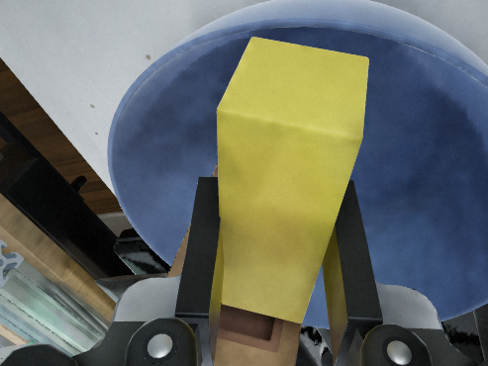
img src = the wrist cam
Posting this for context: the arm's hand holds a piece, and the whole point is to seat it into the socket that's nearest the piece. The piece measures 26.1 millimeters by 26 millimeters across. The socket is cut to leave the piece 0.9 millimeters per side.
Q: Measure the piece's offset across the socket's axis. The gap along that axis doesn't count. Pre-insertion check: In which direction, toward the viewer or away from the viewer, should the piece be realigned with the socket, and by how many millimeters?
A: Toward the viewer, 1.3 mm
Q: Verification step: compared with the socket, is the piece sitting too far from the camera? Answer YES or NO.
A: YES
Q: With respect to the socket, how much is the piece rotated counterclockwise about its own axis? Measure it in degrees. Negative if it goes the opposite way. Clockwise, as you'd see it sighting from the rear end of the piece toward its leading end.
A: 0
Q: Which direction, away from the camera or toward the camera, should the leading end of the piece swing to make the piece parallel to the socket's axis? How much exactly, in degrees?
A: Toward, 4 deg
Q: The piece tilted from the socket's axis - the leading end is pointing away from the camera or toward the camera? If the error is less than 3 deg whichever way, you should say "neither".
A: Away
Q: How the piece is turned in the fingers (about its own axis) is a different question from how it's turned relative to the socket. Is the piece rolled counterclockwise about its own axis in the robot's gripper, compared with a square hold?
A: No
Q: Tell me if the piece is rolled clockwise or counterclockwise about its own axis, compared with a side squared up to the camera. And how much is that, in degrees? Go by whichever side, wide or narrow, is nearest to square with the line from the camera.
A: Clockwise, 4 deg
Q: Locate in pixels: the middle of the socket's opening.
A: x=239, y=291
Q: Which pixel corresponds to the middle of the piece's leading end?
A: x=269, y=276
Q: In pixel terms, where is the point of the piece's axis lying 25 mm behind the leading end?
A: x=276, y=235
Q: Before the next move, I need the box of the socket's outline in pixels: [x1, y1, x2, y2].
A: [186, 249, 285, 341]
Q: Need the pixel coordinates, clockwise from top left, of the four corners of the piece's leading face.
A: x=242, y=235, x=313, y=251, x=302, y=324, x=220, y=304
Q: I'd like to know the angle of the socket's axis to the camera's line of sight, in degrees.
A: 29 deg
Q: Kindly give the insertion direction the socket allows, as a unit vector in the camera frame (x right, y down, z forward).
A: [-0.08, 0.74, 0.66]
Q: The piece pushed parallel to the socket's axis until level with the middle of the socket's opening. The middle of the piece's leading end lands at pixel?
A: x=267, y=291
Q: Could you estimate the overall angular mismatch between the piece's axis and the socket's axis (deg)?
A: 4 deg
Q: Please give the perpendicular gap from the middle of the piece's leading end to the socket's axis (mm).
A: 9.7 mm
